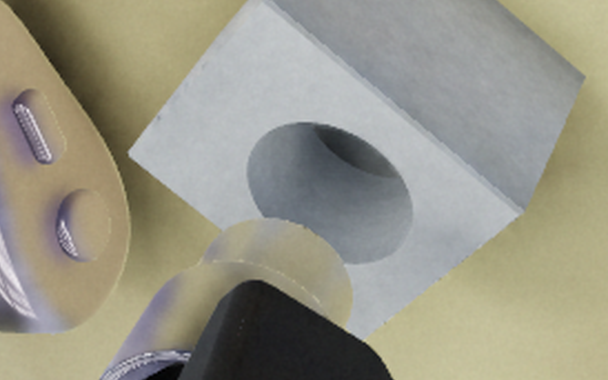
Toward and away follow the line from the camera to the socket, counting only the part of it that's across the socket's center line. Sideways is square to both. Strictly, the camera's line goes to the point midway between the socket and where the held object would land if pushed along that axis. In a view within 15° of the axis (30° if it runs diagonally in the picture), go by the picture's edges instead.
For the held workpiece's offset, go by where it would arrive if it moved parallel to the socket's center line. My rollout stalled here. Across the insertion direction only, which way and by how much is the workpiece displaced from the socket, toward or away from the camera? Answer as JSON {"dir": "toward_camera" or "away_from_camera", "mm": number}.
{"dir": "toward_camera", "mm": 5.8}

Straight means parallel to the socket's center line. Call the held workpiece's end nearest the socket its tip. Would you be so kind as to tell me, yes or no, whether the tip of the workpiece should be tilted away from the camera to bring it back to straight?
No

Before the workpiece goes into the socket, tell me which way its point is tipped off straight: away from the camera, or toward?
Away
